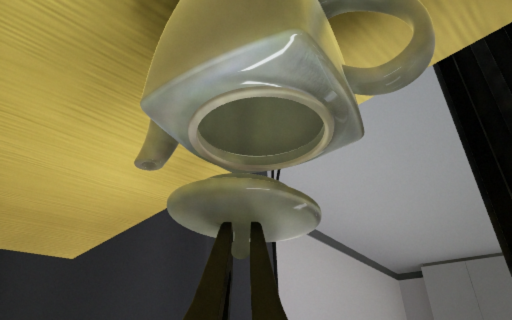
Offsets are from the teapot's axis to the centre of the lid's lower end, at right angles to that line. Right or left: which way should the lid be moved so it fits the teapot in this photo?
right
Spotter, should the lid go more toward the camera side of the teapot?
Yes
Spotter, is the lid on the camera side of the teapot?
No
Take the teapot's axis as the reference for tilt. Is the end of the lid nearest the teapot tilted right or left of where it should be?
right
